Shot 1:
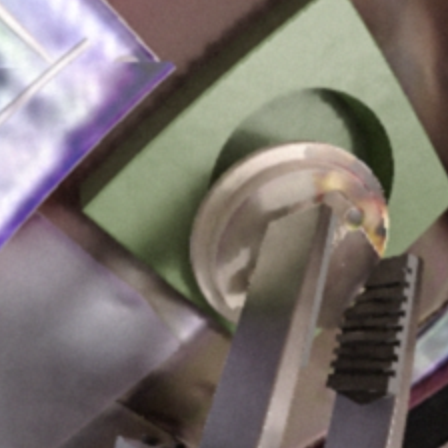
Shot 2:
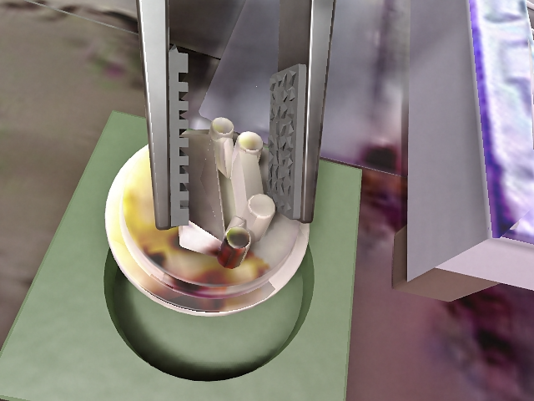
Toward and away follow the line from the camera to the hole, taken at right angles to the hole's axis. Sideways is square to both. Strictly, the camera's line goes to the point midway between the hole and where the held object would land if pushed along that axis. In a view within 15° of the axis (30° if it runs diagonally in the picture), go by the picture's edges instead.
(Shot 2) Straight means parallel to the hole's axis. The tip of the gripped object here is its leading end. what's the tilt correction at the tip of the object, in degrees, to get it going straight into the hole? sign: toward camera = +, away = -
-3°
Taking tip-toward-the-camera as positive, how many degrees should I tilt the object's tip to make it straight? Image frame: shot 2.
-3 degrees
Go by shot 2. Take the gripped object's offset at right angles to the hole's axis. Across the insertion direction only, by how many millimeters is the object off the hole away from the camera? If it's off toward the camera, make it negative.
+15.6 mm
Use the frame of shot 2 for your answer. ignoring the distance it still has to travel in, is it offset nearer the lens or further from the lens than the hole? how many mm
further from the lens, 15.6 mm
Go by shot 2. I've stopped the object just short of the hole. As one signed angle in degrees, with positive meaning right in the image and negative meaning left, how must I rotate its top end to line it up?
-5°
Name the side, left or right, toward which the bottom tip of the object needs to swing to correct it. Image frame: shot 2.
right
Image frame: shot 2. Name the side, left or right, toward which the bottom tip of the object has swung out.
left
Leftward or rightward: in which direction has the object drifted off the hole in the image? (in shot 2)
Leftward
